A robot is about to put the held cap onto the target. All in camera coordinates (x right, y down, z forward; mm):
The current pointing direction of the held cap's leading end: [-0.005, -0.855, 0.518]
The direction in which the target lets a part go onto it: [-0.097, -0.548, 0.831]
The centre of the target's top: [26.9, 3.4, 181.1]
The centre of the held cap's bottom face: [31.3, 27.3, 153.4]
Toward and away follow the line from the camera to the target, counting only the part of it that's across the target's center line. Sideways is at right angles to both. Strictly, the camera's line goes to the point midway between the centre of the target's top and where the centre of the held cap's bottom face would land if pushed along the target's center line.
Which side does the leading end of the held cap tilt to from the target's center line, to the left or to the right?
right
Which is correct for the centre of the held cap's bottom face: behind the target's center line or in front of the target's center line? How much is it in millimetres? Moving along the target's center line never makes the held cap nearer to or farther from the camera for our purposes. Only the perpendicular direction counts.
behind, 4.7 mm
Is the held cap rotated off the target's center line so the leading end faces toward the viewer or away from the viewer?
toward
